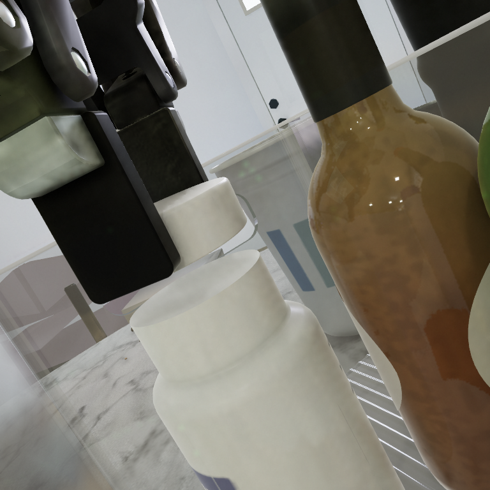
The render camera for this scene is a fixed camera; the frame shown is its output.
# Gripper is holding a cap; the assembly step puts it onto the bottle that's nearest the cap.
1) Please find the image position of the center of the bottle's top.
(194, 284)
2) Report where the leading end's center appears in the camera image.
(171, 255)
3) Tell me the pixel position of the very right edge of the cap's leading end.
(245, 219)
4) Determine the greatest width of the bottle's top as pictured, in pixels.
147 px
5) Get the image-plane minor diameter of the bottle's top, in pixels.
32 px
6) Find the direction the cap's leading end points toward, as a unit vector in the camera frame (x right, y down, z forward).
[0.40, 0.89, 0.22]
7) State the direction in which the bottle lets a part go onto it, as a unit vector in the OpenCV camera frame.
[0.46, 0.87, 0.20]
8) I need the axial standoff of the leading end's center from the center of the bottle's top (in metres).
0.0103 m
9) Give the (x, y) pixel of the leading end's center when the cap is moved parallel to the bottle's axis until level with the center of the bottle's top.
(188, 286)
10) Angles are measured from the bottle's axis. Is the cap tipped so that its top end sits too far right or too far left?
right
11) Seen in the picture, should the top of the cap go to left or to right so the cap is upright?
left
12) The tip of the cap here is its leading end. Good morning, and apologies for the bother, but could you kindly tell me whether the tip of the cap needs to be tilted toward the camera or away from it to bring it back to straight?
Toward
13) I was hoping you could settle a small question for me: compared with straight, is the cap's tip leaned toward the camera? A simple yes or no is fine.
No
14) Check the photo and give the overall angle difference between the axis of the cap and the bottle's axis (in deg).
4°
